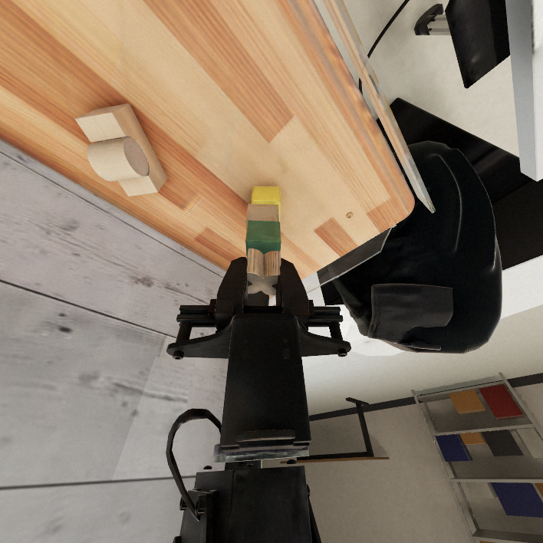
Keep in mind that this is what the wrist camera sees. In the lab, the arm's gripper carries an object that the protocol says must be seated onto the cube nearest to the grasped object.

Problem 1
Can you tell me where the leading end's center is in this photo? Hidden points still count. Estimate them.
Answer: (262,260)

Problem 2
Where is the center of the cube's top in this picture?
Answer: (263,254)

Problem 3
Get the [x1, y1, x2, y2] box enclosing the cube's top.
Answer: [245, 240, 281, 266]

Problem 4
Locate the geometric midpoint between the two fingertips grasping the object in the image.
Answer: (262,268)

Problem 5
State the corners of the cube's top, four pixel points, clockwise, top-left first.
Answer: (245,240), (281,241), (279,266), (246,266)

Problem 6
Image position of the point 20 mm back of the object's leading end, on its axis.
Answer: (262,280)

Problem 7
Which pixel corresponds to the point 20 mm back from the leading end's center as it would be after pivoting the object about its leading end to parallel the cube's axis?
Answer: (262,280)

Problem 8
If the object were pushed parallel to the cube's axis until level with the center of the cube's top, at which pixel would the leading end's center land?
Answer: (263,249)

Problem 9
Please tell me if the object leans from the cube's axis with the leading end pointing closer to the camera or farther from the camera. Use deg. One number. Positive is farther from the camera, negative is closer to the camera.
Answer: -1

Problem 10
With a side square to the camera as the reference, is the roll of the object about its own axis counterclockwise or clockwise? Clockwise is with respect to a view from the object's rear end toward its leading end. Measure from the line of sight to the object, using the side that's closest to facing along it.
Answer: Clockwise

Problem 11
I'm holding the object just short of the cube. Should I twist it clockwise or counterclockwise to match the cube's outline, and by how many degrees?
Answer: Counterclockwise, 6 degrees.

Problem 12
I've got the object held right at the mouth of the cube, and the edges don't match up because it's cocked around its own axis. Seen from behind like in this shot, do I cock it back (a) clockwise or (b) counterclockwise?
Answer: b

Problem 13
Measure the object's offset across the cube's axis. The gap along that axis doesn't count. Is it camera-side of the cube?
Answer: Yes.

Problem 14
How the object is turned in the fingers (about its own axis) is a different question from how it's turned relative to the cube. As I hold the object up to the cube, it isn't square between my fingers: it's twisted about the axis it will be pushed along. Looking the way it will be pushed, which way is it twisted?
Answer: Clockwise

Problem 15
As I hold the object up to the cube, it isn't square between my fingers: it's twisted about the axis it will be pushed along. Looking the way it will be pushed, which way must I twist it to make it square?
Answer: Counterclockwise
